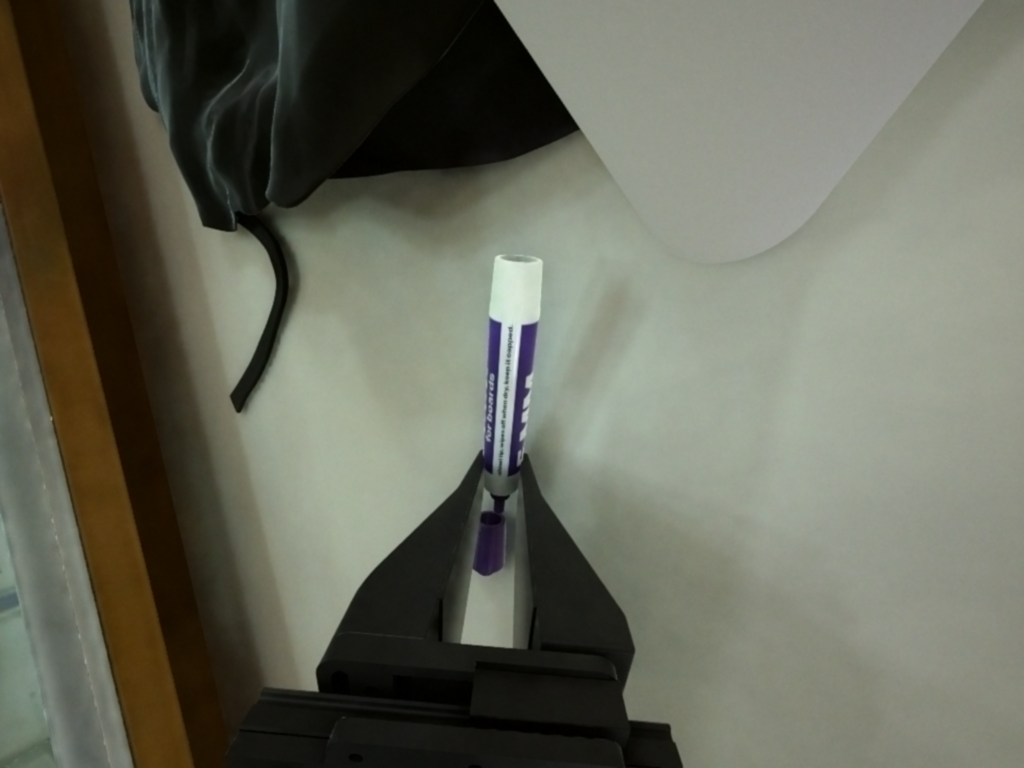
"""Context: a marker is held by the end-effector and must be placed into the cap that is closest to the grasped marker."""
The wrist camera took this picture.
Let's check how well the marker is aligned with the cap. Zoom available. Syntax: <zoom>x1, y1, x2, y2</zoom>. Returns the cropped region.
<zoom>430, 440, 570, 580</zoom>
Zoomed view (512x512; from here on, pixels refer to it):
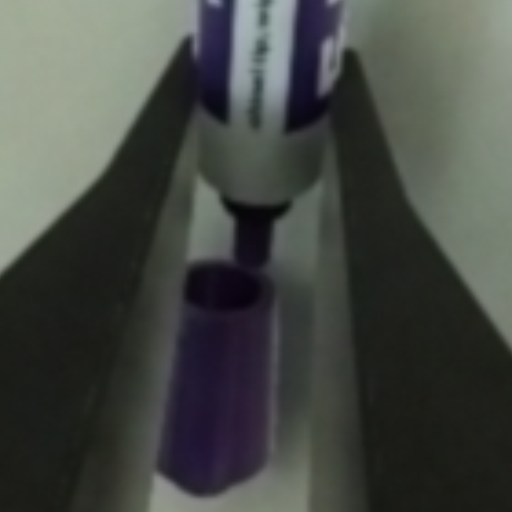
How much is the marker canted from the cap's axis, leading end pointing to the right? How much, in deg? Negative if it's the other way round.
+1
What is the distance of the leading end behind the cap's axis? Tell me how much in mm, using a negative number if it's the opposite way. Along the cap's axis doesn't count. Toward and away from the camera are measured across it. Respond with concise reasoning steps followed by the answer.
Leading end at (250, 263), cap at (220, 287)
Gap along the axis ≈ 7.4 mm
Pushed straight in, it lands at (245, 315)
Its miss has a component of 25.9 px toward the viewer
Scale that way ≈ 4.4 px/mm
Offset = 25.9 / 4.4 = 5.9 mm
So: -5.9
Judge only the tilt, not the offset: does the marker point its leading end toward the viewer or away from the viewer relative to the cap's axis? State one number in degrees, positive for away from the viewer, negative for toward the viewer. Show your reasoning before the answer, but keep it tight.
If it were straight, the marker would be seen about 60° from end-on
It's seen about 40° from end-on
Its tail end leans 60 - 40 = 20° toward the viewer, so its leading end points away from the viewer
So: +20
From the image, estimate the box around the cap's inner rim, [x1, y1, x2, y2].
[178, 264, 262, 312]
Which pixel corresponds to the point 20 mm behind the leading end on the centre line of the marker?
(260, 148)
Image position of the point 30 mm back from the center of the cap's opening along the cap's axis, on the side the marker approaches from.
(239, 74)
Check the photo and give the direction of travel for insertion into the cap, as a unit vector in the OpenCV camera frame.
[-0.10, 0.98, 0.17]
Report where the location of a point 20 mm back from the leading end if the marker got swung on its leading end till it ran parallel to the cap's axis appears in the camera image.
(265, 115)
